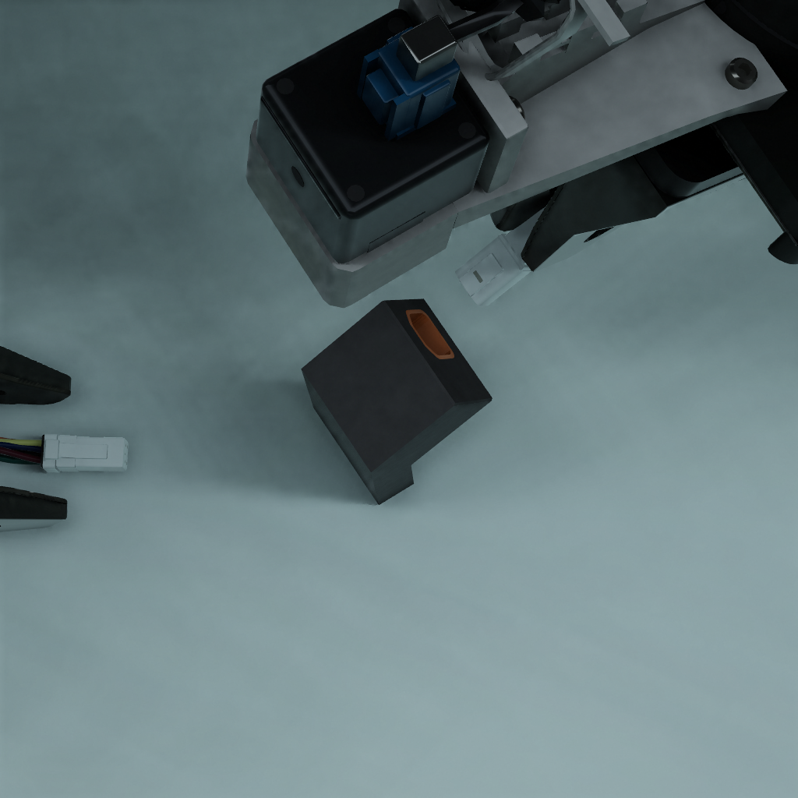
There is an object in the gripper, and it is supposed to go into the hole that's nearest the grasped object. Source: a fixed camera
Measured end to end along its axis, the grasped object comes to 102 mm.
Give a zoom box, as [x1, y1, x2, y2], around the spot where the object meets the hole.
[370, 200, 570, 400]
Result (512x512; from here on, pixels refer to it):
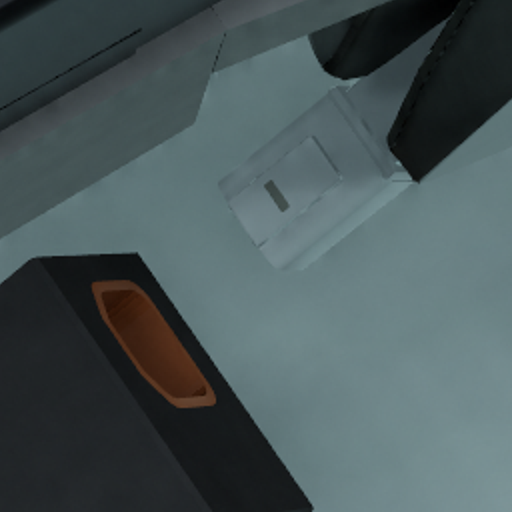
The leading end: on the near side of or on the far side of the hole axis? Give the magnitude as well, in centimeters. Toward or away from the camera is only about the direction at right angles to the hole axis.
far side, 0.09 cm
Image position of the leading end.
[260, 225]
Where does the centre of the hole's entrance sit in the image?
[154, 343]
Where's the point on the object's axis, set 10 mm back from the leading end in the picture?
[346, 157]
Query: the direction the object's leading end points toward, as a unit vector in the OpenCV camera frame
[-0.74, 0.58, 0.35]
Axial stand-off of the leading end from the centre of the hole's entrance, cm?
1.43 cm
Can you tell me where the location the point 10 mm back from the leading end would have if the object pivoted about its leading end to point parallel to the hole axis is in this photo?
[344, 156]
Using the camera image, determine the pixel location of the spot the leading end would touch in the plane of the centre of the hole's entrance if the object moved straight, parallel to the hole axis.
[141, 323]
